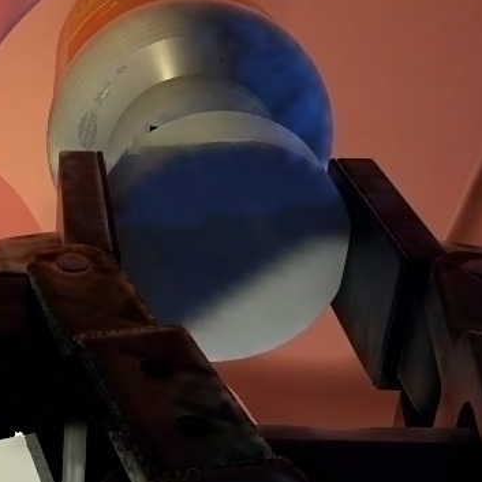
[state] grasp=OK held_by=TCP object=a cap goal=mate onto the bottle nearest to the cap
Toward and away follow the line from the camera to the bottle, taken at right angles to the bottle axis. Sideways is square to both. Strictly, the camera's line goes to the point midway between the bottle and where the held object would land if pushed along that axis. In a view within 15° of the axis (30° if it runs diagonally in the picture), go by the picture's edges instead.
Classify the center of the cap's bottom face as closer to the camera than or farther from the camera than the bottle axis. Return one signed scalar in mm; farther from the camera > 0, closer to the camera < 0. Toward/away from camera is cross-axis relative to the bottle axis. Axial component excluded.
1.9
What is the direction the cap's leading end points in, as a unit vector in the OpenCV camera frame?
[-0.01, -0.47, 0.88]
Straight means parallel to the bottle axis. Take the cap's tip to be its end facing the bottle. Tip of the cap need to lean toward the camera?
No
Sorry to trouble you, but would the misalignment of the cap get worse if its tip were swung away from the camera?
No
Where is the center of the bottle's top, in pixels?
(202, 188)
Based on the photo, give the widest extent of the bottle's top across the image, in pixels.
180 px
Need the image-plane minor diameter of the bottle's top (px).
163 px
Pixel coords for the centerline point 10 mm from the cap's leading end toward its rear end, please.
(222, 252)
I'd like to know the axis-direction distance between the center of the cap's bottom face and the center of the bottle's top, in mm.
11.0 mm
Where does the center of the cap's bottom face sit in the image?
(212, 223)
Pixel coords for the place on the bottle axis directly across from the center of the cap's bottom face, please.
(210, 212)
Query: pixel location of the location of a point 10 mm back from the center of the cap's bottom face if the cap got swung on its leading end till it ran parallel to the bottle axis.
(220, 247)
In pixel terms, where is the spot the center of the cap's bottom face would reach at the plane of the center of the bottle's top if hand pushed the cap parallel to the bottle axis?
(204, 198)
